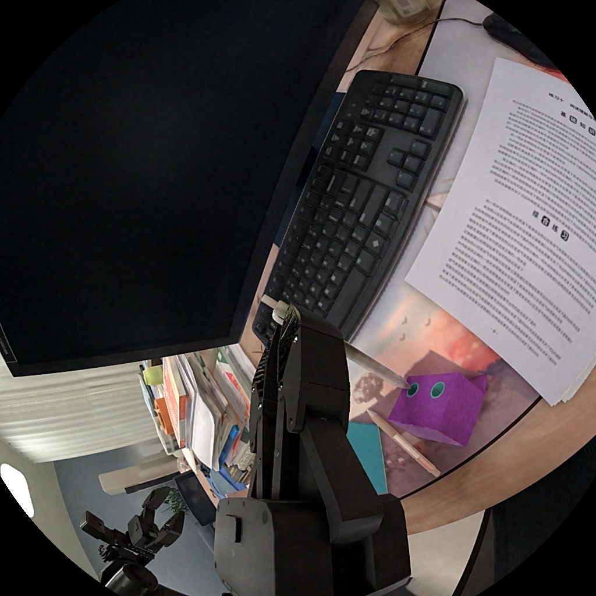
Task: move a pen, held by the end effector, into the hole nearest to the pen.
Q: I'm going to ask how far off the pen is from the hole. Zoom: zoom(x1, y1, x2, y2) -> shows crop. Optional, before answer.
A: zoom(380, 340, 480, 440)
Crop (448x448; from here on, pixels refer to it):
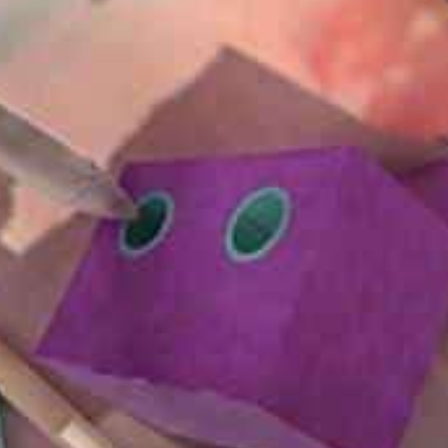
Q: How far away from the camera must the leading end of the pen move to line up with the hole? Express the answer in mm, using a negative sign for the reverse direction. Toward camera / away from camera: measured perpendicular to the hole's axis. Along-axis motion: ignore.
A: 0
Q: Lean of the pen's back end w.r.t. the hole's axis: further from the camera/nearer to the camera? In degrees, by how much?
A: nearer, 3°
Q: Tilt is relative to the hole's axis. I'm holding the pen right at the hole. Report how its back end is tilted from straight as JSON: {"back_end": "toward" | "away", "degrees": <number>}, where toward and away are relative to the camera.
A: {"back_end": "toward", "degrees": 3}
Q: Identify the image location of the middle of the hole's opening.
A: (145, 223)
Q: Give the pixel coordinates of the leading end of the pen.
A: (136, 216)
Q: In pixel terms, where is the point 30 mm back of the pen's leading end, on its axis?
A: (26, 152)
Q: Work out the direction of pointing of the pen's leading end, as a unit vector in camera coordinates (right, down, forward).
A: [0.84, 0.53, 0.05]
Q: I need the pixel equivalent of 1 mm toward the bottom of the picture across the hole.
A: 5.2
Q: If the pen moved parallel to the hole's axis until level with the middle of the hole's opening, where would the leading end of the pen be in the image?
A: (145, 222)
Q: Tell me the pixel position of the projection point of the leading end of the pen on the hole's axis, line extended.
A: (137, 217)
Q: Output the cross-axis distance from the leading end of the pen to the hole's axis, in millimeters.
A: 0 mm
